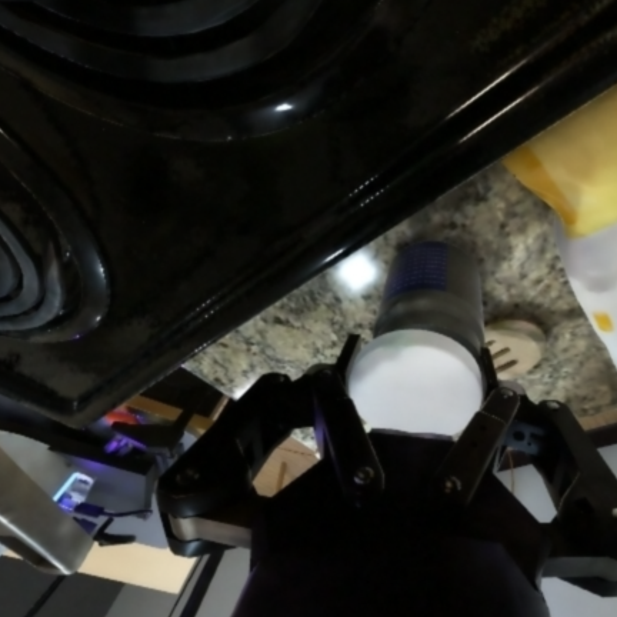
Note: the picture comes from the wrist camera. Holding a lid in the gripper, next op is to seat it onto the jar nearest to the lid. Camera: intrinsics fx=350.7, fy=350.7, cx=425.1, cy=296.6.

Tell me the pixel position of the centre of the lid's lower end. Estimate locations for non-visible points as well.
(416, 381)
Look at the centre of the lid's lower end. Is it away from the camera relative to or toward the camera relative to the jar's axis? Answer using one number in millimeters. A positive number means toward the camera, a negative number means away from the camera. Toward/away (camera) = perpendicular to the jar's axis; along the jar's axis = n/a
0.0
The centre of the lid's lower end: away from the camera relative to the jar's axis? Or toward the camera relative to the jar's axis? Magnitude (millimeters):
0.0 mm
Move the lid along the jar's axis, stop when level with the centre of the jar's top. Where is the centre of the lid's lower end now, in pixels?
(418, 364)
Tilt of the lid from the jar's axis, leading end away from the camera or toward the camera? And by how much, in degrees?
7.1 degrees away
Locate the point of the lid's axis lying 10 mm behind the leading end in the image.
(414, 396)
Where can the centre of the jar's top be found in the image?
(426, 365)
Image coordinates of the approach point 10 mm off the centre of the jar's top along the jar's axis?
(424, 380)
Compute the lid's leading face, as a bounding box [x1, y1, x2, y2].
[352, 328, 481, 425]
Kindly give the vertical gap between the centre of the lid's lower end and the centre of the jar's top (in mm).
11.3
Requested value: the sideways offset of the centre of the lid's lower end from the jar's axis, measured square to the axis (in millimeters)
4.2
